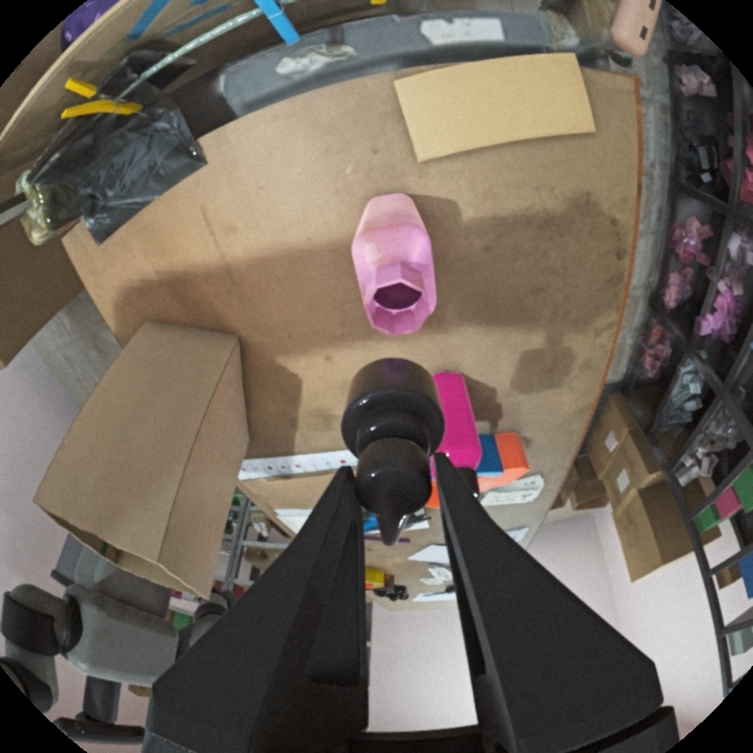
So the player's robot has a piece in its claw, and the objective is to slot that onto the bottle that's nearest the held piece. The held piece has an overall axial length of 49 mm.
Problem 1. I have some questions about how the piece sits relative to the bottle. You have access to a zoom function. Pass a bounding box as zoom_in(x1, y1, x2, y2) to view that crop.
zoom_in(180, 190, 580, 590)
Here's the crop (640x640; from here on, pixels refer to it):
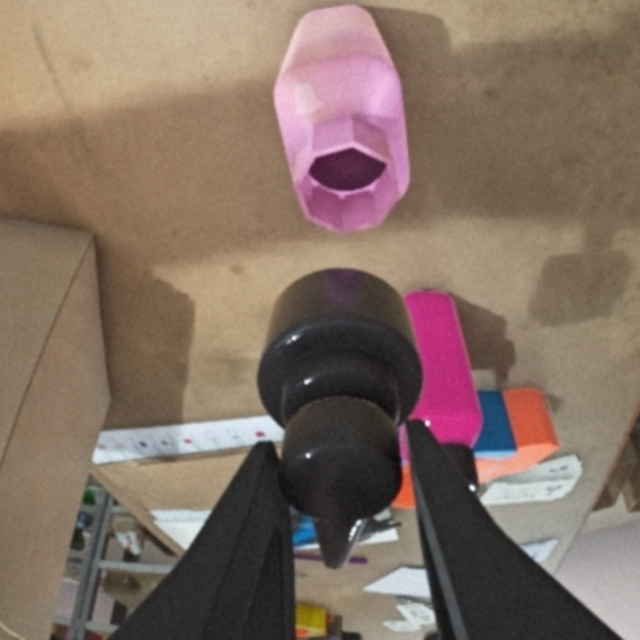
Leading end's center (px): (339, 333)
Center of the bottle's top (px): (347, 190)
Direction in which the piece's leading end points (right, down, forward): [0.04, -0.47, 0.88]
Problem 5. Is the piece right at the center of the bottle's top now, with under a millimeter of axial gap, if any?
No
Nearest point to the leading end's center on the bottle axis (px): (351, 276)
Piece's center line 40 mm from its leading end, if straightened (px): (340, 482)
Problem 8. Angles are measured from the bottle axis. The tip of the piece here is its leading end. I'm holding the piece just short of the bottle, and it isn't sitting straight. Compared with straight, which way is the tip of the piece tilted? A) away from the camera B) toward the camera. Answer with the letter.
A
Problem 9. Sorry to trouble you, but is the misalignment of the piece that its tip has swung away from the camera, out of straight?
Yes
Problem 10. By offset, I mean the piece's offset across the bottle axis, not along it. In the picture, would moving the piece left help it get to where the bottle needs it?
No
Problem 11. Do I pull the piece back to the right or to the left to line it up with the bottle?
right
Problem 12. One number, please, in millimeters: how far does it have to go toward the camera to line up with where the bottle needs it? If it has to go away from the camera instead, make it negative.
+17.9 mm
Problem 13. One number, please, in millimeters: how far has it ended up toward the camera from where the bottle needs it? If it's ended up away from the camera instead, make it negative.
-17.9 mm
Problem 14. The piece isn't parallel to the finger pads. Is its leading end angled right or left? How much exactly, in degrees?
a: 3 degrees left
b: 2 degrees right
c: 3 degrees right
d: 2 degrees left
b
